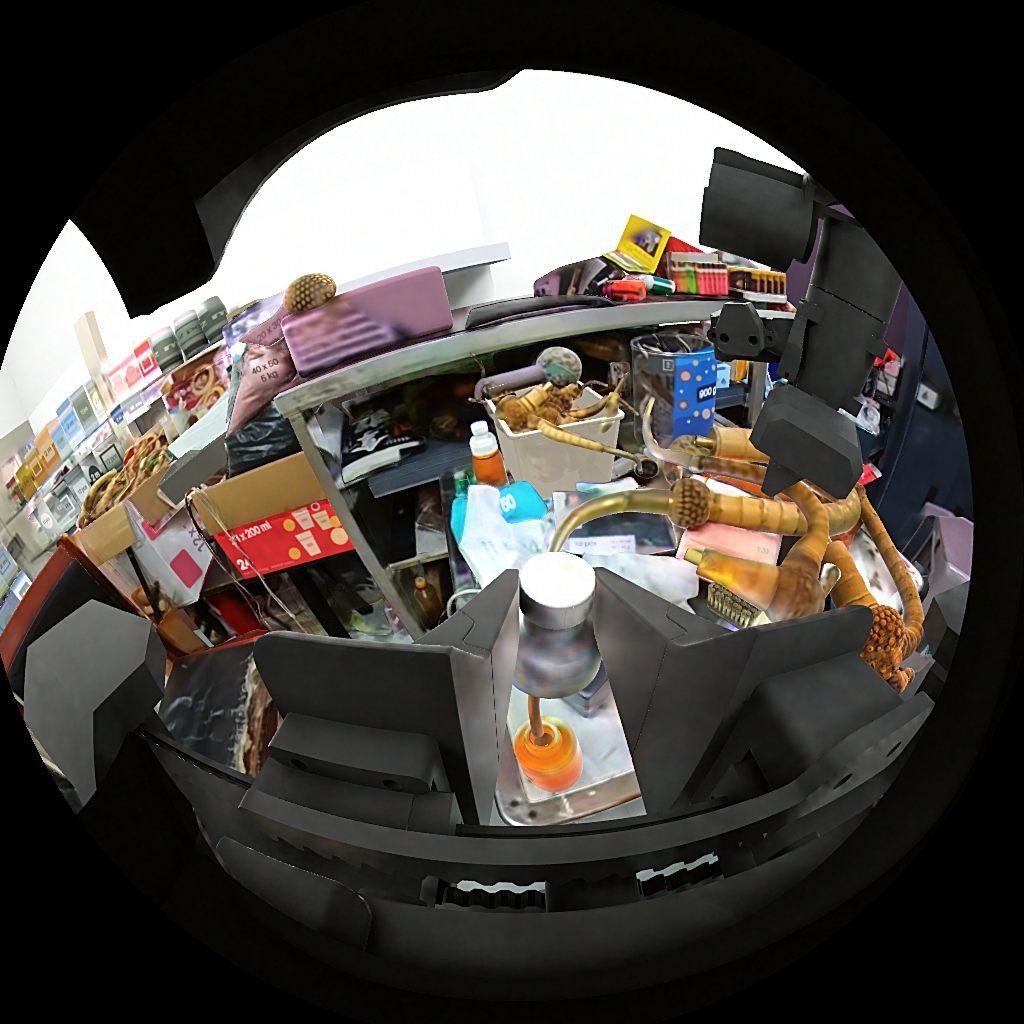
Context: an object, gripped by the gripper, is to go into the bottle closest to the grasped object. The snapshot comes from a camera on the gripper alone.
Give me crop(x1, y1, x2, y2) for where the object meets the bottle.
crop(500, 680, 600, 780)
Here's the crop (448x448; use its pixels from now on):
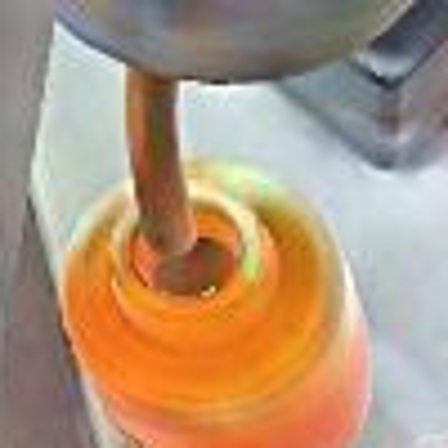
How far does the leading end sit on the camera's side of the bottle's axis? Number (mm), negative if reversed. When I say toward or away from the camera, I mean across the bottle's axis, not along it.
3
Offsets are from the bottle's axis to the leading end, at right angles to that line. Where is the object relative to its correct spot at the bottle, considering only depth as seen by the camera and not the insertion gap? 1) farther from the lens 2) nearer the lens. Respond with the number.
2
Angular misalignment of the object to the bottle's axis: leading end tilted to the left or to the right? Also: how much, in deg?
left, 9°
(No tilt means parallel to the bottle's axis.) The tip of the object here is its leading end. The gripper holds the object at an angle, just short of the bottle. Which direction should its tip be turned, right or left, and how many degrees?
Right, 9 degrees
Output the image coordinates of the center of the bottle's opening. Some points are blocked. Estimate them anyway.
[186, 246]
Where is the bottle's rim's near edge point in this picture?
[205, 293]
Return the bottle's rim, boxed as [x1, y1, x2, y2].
[131, 198, 240, 296]
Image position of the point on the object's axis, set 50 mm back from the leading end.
[186, 72]
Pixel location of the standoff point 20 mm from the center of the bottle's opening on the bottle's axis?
[168, 202]
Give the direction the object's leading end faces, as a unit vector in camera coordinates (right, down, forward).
[0.02, 0.81, 0.58]
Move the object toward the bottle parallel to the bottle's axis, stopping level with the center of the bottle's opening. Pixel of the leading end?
[181, 267]
